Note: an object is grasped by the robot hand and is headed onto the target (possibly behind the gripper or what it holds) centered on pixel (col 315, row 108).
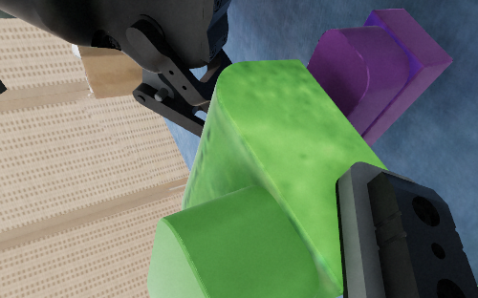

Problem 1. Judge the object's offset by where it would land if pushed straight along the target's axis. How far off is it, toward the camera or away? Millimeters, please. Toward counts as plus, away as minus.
+5 mm

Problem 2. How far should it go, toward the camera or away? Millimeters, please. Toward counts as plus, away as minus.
-5 mm

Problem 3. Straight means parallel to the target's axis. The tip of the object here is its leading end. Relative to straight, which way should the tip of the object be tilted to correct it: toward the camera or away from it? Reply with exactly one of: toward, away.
toward

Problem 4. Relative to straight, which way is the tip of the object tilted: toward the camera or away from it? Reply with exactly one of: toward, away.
away

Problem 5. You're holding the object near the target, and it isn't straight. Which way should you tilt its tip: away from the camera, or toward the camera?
toward

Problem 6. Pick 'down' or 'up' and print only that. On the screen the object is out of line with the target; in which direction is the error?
down

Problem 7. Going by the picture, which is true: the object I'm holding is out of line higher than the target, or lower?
lower

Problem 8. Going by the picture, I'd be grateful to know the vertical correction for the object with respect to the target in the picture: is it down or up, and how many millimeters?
Up, 28 mm
